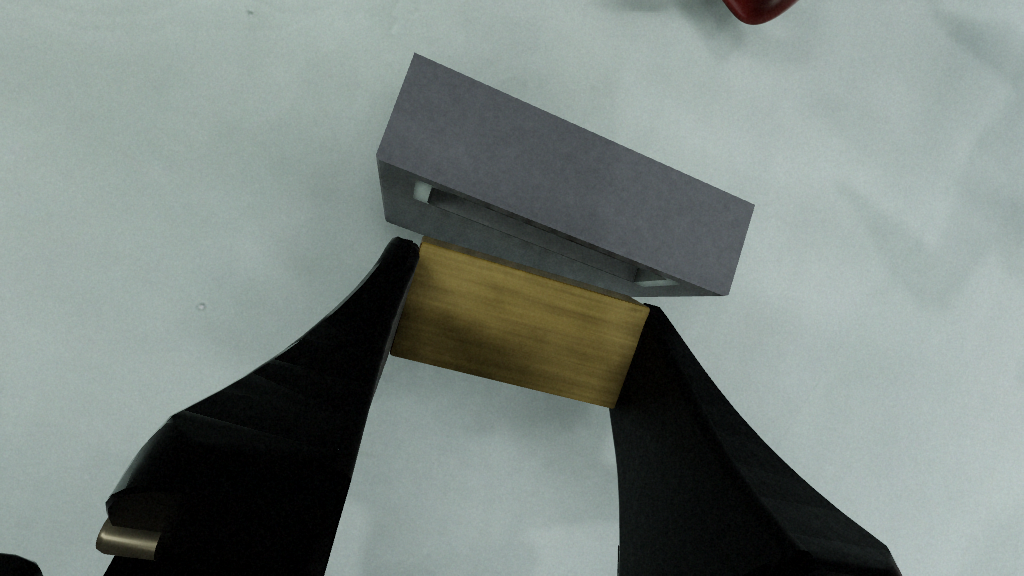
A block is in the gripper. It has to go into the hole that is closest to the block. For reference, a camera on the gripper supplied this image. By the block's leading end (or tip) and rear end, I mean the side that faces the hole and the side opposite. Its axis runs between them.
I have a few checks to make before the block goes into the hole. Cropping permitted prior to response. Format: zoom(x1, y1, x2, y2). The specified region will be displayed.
zoom(350, 30, 840, 520)
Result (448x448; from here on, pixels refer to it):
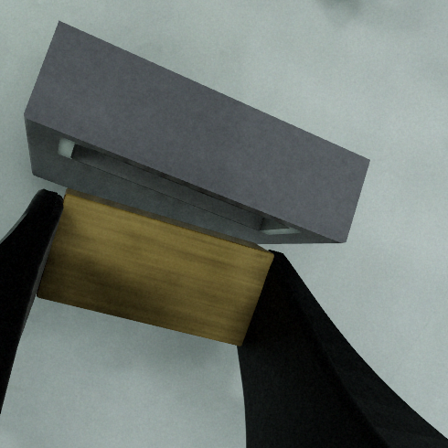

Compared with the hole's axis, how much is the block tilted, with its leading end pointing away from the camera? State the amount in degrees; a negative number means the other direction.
-14.2

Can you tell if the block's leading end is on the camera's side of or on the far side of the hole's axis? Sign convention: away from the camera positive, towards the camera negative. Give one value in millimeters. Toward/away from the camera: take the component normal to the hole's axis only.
-1.9

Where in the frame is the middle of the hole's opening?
(178, 192)

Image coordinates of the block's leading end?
(170, 220)

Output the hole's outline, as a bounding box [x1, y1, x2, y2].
[70, 143, 291, 230]

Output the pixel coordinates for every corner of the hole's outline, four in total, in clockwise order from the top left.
(74, 143), (291, 228), (259, 230), (70, 157)

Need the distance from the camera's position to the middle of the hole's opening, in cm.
12.7 cm

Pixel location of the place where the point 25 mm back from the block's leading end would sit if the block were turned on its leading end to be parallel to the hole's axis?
(140, 308)

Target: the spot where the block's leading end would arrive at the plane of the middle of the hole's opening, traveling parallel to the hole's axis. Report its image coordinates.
(180, 191)
